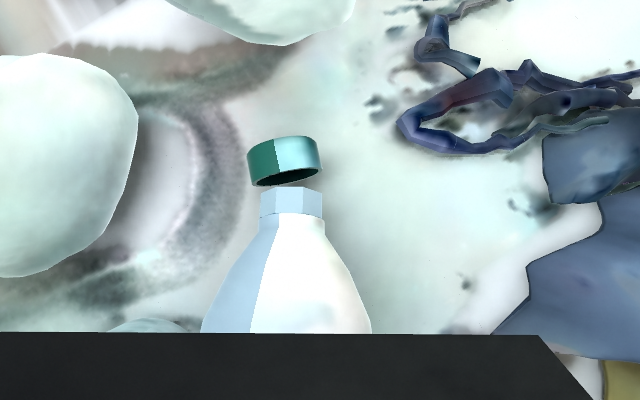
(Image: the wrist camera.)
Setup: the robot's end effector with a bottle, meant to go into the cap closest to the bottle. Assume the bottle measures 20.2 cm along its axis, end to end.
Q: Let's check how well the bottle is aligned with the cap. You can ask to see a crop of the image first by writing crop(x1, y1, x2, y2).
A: crop(220, 150, 440, 370)
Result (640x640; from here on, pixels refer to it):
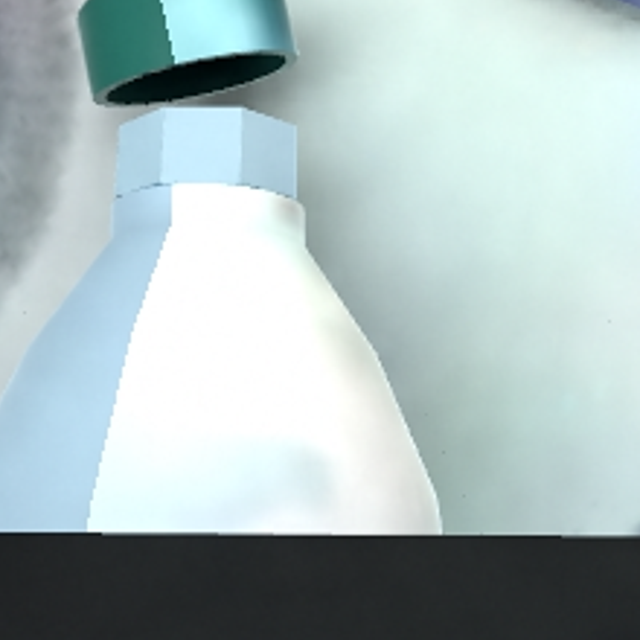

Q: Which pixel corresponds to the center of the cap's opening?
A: x=197, y=80

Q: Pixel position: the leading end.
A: x=211, y=137

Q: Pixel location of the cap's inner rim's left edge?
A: x=105, y=100

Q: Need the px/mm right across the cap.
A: 6.1

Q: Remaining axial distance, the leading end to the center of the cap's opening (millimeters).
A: 10 mm

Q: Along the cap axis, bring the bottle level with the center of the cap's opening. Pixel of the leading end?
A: x=197, y=74

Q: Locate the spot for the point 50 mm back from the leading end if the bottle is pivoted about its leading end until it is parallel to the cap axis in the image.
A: x=282, y=457

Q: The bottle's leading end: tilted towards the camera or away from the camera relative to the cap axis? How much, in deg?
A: away, 13 degrees

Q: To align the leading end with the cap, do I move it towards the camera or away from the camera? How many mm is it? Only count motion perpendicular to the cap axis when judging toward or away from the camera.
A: Unclear from this view: probably between 3 mm towards and 8 mm away. I'd look again from closer, or from another side.

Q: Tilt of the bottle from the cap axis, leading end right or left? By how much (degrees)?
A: right, 14 degrees

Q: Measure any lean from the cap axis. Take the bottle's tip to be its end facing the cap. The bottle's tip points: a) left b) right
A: b
